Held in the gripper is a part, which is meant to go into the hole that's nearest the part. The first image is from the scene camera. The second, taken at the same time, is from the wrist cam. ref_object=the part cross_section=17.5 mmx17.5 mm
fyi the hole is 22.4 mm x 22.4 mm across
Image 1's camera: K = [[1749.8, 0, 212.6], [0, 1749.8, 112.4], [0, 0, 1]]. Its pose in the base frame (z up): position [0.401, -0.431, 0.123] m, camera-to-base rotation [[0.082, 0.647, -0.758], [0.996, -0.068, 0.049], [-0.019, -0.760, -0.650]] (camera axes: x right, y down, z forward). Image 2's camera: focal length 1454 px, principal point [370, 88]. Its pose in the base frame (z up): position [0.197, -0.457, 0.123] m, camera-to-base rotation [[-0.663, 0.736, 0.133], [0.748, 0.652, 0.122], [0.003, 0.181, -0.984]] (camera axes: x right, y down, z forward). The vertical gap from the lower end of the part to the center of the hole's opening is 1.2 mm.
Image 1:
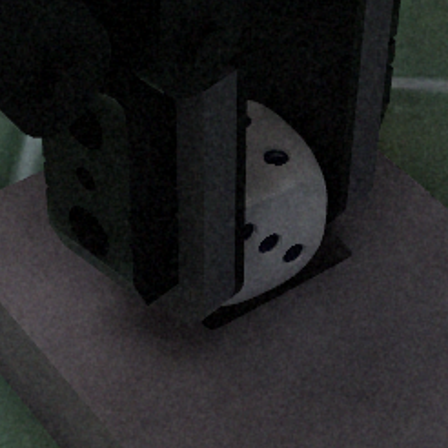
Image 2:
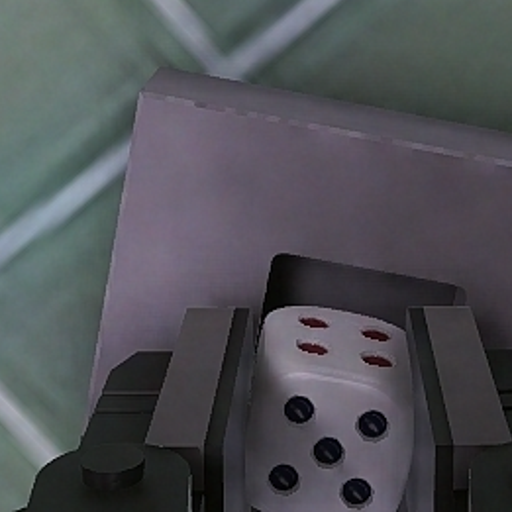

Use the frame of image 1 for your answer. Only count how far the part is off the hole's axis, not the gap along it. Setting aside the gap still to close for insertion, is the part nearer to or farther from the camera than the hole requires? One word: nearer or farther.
nearer
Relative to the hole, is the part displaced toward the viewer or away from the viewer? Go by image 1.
Toward the viewer
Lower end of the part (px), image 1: [226, 251]
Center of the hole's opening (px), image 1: [231, 240]
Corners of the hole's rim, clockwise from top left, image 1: [109, 227], [251, 157], [356, 254], [210, 332]
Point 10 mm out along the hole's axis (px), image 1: [230, 182]
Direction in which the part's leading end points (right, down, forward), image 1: [-0.03, 0.75, 0.66]
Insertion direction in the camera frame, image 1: [0.02, 0.76, 0.65]
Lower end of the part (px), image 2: [328, 379]
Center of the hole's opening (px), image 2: [352, 362]
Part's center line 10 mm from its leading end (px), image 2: [328, 419]
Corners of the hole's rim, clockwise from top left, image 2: [272, 250], [469, 287], [429, 470], [237, 435]
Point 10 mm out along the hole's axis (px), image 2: [351, 396]
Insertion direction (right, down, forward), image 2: [0.00, -0.18, 0.98]
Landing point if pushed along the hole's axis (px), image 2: [329, 375]
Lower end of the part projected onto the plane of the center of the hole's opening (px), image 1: [226, 257]
